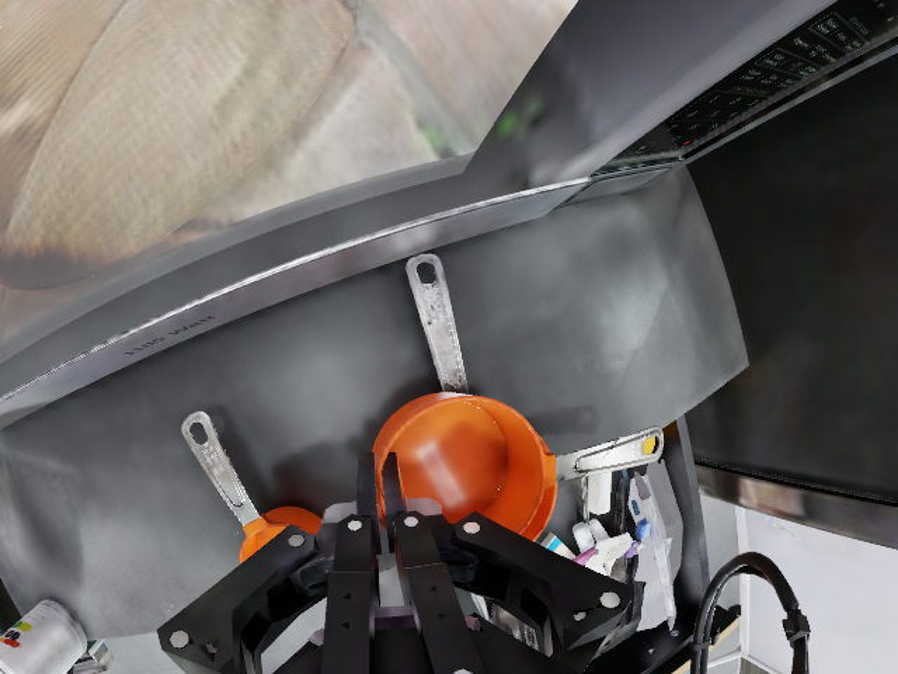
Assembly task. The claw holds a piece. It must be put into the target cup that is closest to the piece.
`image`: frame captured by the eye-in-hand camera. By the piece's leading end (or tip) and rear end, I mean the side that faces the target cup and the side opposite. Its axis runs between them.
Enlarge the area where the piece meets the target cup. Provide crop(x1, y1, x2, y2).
crop(220, 200, 640, 620)
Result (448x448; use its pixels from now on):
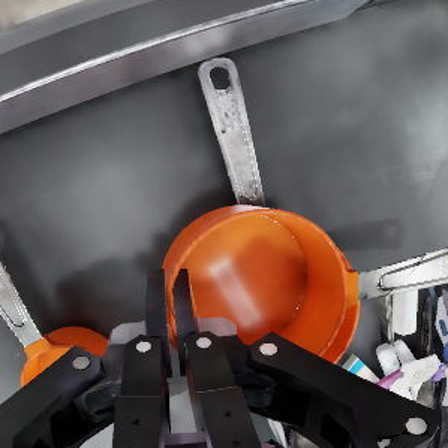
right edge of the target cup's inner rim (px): [357, 307]
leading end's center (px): [238, 282]
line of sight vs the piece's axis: 21.9°
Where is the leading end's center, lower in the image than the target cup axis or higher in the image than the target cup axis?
higher
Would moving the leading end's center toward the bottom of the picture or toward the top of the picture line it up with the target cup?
down
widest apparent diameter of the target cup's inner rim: 173 px
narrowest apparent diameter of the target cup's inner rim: 153 px
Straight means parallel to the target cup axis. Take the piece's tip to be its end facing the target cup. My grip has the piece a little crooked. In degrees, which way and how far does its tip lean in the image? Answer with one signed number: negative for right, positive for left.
3.1°
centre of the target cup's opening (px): [278, 316]
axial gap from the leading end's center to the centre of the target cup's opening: 4.7 mm
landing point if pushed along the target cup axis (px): [236, 279]
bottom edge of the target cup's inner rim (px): [276, 392]
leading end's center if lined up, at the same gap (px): [281, 319]
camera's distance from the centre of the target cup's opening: 21.3 cm
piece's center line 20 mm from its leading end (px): [251, 294]
